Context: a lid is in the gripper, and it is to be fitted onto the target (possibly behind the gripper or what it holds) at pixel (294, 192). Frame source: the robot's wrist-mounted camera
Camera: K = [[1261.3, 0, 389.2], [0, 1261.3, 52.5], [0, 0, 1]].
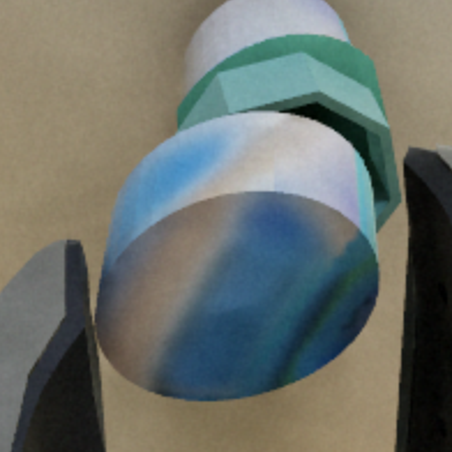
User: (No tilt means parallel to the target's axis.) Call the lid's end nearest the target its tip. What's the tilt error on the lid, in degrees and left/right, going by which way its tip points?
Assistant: 9.7° right
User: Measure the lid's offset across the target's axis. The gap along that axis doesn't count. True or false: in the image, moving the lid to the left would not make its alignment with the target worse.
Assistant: False
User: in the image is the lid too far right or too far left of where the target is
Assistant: too far left
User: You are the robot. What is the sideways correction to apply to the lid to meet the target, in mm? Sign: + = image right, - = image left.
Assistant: +6.9 mm
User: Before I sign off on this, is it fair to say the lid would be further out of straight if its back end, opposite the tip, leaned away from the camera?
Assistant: Yes
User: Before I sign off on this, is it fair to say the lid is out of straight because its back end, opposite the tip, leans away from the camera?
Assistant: Yes
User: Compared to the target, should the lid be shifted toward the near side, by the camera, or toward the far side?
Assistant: Toward the far side, 2.0 mm.
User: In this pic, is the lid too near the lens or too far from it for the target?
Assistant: Too near
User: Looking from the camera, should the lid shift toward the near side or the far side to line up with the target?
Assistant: Far side
